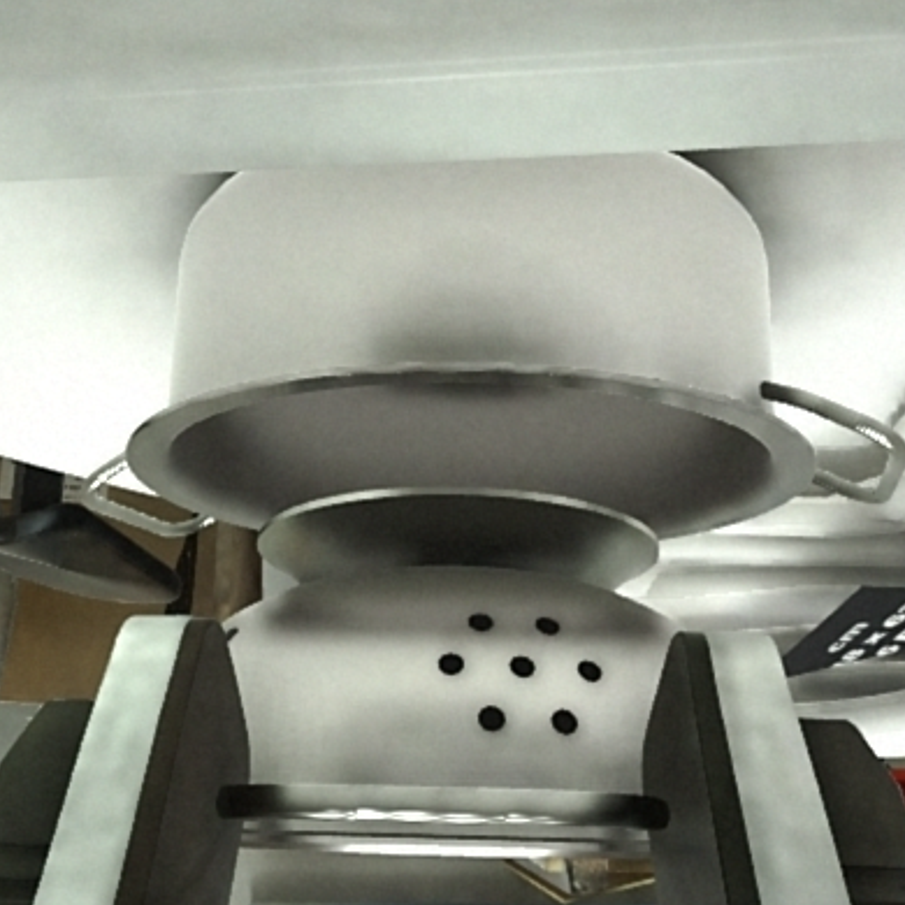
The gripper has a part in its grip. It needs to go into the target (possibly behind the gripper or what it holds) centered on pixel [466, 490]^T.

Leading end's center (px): (457, 552)
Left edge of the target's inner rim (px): (172, 485)
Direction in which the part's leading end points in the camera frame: [0.02, -0.96, 0.28]
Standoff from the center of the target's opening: 11.2 mm
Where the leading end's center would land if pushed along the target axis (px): (459, 476)
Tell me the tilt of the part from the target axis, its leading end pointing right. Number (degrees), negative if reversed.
0
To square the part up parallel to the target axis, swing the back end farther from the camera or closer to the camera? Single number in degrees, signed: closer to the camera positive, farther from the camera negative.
-5
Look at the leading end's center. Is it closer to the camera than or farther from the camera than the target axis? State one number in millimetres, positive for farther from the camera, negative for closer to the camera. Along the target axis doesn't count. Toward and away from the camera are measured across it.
-8.2
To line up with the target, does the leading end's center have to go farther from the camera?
Yes
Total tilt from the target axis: 5°
